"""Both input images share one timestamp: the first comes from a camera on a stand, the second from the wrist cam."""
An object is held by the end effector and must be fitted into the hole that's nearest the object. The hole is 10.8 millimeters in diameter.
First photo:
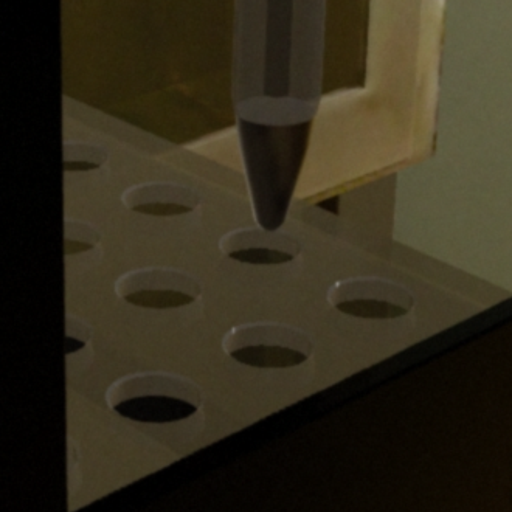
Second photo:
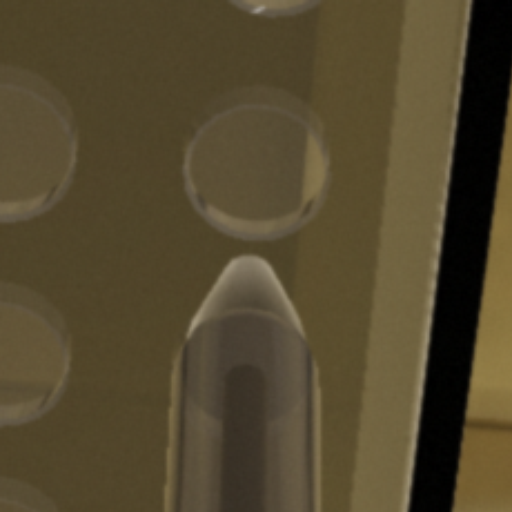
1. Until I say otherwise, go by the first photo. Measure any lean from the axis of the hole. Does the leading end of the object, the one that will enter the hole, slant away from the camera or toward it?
toward
